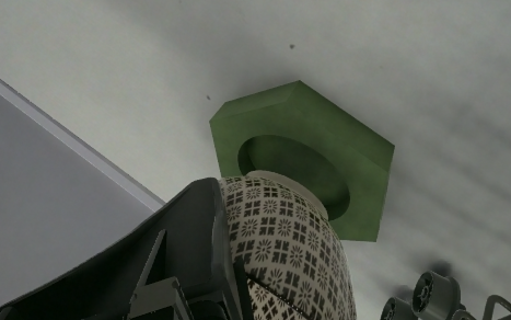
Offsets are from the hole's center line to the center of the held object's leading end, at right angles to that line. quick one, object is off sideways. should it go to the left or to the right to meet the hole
to the left
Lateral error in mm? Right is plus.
2.0 mm
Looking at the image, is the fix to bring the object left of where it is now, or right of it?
The fix is to bring it left.
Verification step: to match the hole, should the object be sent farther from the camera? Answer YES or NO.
YES
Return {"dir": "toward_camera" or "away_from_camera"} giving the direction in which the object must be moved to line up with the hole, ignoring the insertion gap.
{"dir": "away_from_camera"}
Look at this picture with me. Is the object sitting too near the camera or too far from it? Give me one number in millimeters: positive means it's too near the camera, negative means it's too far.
+10.7 mm
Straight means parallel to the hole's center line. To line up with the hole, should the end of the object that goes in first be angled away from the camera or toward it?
away
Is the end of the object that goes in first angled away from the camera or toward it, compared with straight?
toward
